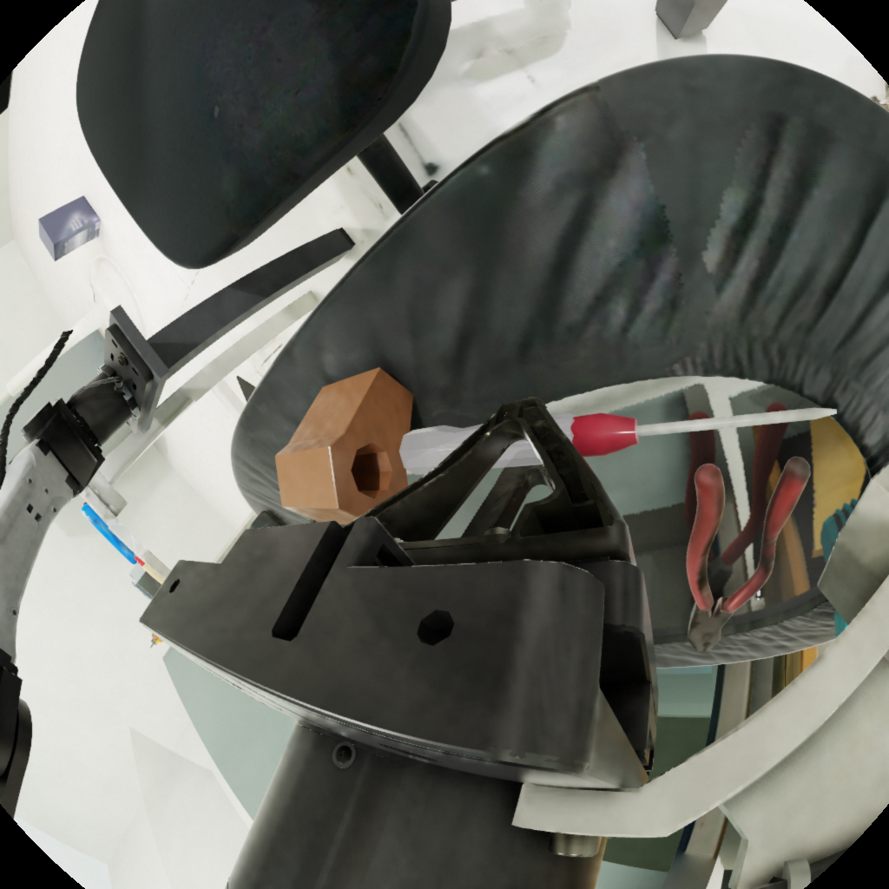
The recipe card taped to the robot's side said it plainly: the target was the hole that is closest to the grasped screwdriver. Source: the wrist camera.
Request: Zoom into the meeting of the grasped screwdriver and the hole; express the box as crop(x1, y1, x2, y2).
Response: crop(260, 340, 530, 610)
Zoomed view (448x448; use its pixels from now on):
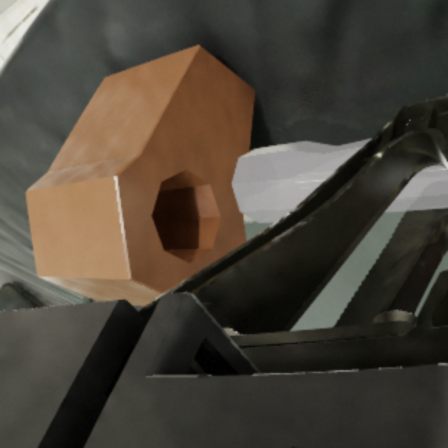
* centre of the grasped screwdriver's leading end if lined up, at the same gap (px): (255, 210)
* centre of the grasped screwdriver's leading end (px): (250, 186)
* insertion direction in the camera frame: [-0.80, 0.10, 0.60]
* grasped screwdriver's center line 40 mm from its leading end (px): (407, 171)

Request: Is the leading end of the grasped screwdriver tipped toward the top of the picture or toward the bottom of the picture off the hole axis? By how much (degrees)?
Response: up, 1 deg

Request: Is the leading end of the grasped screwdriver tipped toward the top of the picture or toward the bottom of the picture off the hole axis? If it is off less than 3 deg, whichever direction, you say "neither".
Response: neither
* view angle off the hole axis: 43 deg
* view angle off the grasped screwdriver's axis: 49 deg
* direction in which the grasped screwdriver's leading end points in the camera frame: [-0.80, 0.08, 0.59]
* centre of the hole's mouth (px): (187, 216)
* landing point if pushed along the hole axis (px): (183, 194)
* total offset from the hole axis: 0.57 cm
